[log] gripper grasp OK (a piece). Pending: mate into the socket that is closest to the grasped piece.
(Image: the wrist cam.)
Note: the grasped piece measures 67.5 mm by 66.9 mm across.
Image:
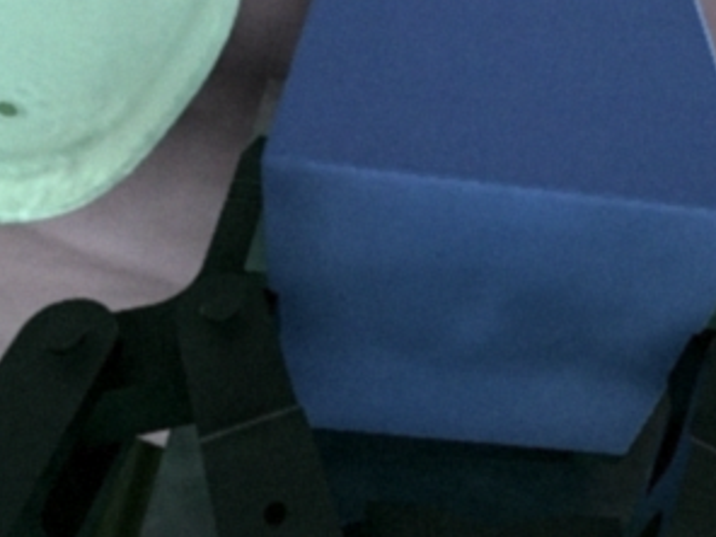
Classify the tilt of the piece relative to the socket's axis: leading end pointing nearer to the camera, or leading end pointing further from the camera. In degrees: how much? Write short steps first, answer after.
If it were straight, the piece would be seen about 32° from end-on
It's seen about 35° from end-on
Its rear end leans 35 - 32 = 3° further from the camera, so its leading end points nearer to the camera
Final answer: 3° nearer

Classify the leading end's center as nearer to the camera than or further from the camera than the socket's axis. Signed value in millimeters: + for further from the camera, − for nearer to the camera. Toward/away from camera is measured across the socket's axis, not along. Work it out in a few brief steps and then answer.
Leading end at (460, 290), socket at (454, 299)
Gap along the axis ≈ 5.1 mm
Pushed straight in, it lands at (457, 302)
Its miss has a component of 1.7 px nearer to the camera
Scale that way ≈ 3.93 px/mm
Offset = 1.7 / 3.93 = 0.4 mm
Final answer: -0.4

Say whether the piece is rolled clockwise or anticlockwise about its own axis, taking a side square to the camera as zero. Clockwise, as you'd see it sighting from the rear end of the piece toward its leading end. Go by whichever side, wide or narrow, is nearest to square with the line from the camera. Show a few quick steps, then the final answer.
Across its leading end, its midline runs from (307, 274) to (608, 305)
Square to the camera, that would run from (313, 255) to (608, 325)
So it's rolled about 9° anticlockwise
Final answer: Anticlockwise
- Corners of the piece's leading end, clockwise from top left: (332, 161), (594, 192), (626, 457), (273, 426)
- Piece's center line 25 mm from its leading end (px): (476, 217)
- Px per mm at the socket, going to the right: 4.4
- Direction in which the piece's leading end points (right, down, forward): [-0.15, 0.74, 0.66]
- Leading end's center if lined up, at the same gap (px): (457, 287)
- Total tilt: 4°
